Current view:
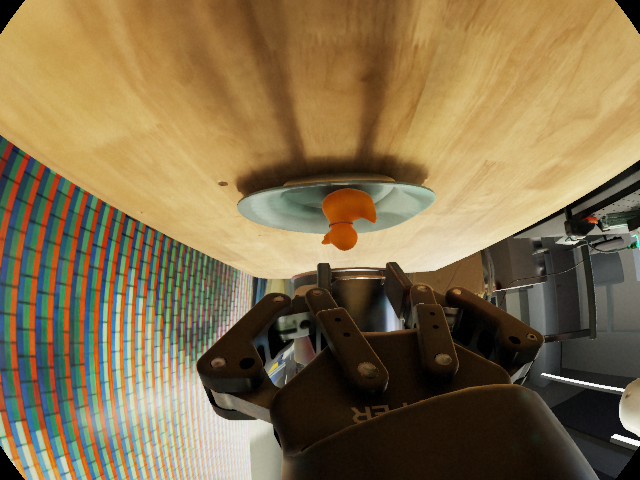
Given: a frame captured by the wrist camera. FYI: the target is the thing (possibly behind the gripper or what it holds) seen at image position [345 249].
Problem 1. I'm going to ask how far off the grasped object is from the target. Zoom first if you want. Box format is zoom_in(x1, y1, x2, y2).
zoom_in(220, 190, 420, 390)
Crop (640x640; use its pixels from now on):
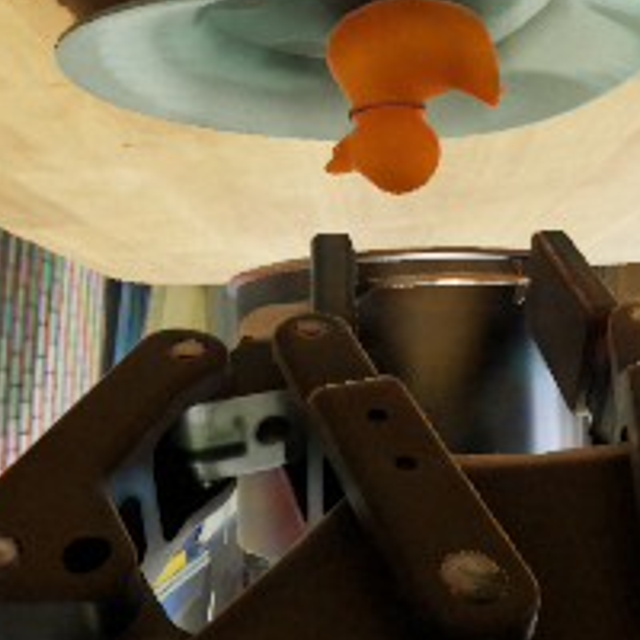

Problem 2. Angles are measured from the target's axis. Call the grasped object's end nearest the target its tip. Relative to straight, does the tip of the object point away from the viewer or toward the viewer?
away

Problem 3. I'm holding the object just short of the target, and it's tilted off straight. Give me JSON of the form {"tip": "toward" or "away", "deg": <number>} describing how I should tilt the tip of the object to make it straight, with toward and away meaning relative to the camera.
{"tip": "toward", "deg": 3}
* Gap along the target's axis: 26 mm
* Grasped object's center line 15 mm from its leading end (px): (410, 339)

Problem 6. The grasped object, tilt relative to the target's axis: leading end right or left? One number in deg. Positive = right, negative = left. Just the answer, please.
1
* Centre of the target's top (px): (400, 189)
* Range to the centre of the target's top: 22.8 cm

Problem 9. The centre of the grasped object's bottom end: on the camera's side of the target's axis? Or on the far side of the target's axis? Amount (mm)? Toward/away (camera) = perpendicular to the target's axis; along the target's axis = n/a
Hard to tell from this view: probably between 14 mm to the camera's side and 2 mm to the far side. A closer look or another angle would help.
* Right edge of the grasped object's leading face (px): (587, 273)
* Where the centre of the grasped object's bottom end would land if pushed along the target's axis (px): (402, 188)
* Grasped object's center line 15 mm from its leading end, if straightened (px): (410, 339)
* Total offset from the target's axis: 1 mm
